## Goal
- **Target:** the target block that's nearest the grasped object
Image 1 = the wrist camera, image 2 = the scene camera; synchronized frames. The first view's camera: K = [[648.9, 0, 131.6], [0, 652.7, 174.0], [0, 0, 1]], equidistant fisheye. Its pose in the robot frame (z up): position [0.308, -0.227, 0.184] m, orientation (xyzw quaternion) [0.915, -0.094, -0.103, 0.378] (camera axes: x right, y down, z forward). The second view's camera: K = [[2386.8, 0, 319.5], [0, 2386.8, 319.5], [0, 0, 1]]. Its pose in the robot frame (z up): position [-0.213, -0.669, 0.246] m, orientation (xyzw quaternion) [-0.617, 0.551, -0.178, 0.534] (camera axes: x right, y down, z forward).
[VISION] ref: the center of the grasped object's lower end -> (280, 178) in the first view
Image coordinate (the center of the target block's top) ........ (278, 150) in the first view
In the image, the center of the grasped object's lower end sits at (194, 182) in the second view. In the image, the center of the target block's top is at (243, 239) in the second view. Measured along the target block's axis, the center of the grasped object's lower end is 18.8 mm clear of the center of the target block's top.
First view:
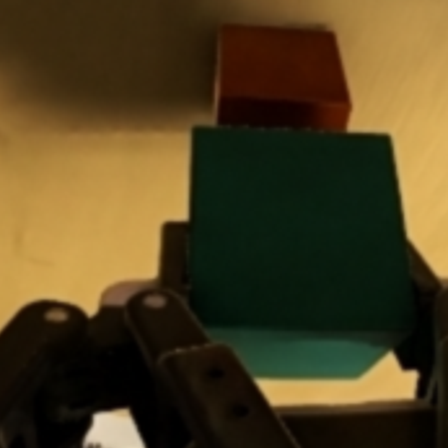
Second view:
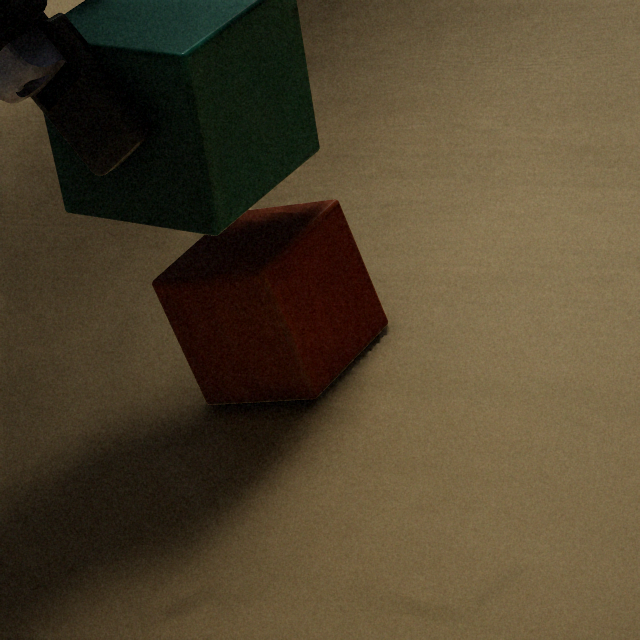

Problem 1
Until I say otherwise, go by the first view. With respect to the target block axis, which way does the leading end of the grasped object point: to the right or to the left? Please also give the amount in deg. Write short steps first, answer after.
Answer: Leading end at (280, 178)
50 mm back along its center line: (285, 358)
If it were straight, that would be at (287, 337)
The difference has a component of 2.6 px to the left
At about 4.25 px/mm, that's 2.6 / 4.25 = 0.6 mm
Its tail end leans asin(0.6 / 50) = 1° that way, so its leading end points to the right
=> Right, 1°
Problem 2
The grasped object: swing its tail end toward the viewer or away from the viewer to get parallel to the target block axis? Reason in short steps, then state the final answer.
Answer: If it were straight, the grasped object would be seen about 46° from end-on
It's seen about 60° from end-on
Its tail end leans 60 - 46 = 14° away from the viewer, so its leading end points toward the viewer
=> Toward
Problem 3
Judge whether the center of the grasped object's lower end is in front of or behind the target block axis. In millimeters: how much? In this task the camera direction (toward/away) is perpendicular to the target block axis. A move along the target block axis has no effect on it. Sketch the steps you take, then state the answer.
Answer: The first view: leading end at (280, 178), target block at (278, 150)
The second view: leading end at (194, 182), target block at (243, 239)
Let g be the gap along the axis, d the offset away from the first view's camera, and s the offset to the right in the first view
s ≈ 0.1 mm
In the first view it looks 7.7 mm out along the axis: 0.69 g + 0.73 d = 7.7
In the second view it looks 19.1 mm out along the axis: 0.95 g - 0.18 d + 0.27 s = 19.1
Solving: g = 18.7 mm, d = -7.1 mm
=> In front, 7.1 mm
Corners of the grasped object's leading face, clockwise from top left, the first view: (191, 122), (393, 131), (348, 220), (187, 215)
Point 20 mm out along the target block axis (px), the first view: (281, 199)
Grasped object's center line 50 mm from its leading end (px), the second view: (159, 7)
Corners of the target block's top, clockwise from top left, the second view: (147, 282), (229, 210), (340, 196), (260, 271)
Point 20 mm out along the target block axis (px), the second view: (215, 173)
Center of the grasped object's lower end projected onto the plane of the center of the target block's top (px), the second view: (221, 244)
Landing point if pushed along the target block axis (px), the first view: (278, 132)
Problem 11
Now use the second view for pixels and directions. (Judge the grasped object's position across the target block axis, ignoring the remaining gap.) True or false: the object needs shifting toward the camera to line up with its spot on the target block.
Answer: True
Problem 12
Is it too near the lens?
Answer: No
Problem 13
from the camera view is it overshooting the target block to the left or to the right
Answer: to the left
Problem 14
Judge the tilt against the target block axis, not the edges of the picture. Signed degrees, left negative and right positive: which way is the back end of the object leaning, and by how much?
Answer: +11°
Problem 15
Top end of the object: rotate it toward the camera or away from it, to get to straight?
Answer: Away
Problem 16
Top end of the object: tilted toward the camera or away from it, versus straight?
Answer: Toward
